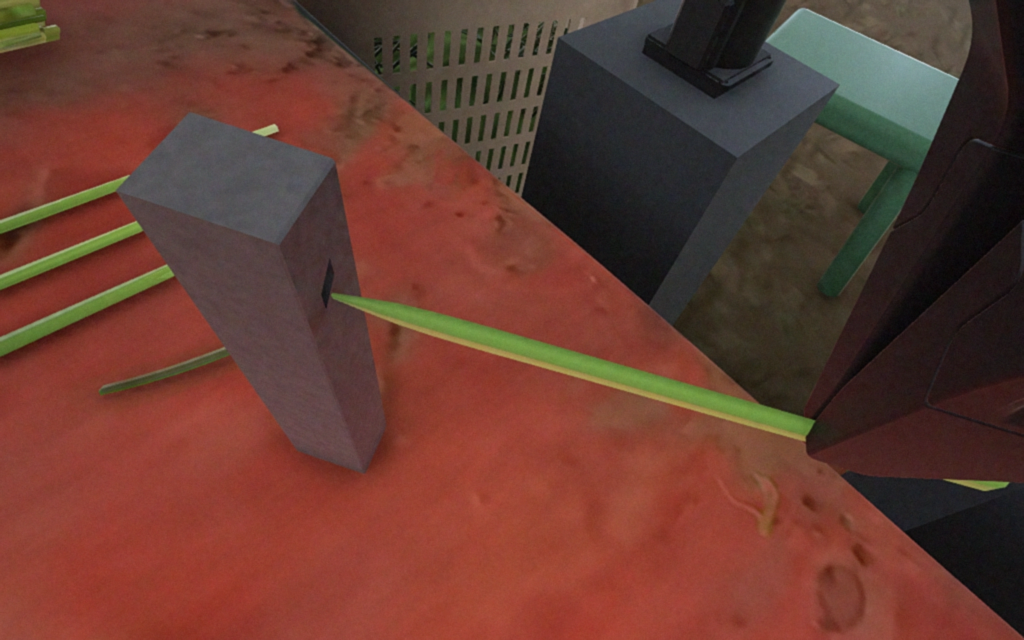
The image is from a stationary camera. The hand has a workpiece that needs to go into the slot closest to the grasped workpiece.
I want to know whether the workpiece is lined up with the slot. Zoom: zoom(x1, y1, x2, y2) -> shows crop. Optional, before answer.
zoom(260, 150, 490, 380)
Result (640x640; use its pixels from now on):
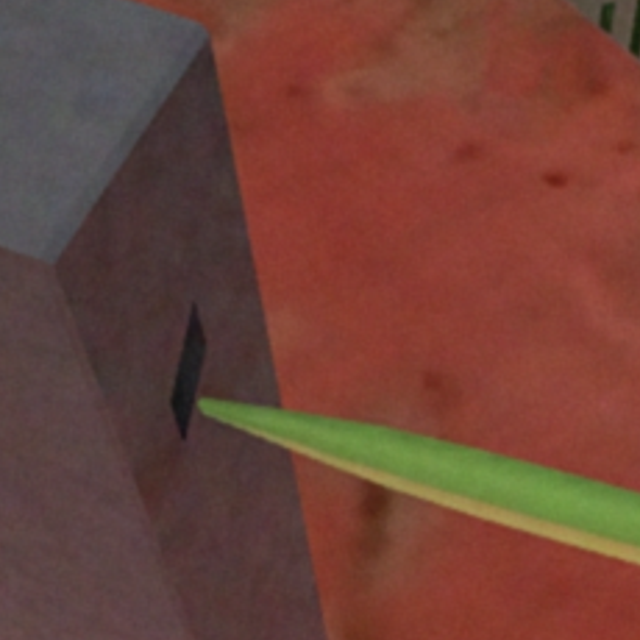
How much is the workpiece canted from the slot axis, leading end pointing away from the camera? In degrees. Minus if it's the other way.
4
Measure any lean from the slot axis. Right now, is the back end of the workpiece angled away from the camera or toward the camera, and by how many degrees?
Toward the camera, 4 degrees
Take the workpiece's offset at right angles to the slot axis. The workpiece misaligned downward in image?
Yes
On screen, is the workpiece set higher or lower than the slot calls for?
lower
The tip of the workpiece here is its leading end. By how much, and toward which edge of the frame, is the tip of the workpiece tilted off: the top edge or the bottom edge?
3° toward the bottom edge
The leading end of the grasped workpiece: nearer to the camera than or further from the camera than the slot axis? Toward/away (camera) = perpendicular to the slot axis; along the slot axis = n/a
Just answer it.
Further
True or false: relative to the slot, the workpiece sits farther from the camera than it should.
True
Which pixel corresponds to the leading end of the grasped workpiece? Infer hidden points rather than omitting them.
[197, 403]
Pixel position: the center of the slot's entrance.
[188, 373]
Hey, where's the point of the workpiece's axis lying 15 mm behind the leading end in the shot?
[425, 468]
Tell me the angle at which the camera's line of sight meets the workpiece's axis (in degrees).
66
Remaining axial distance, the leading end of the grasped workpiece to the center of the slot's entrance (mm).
0 mm
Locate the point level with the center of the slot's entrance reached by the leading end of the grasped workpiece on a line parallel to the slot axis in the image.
[190, 401]
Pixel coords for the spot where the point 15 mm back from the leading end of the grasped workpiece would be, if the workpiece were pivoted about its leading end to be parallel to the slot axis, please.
[425, 480]
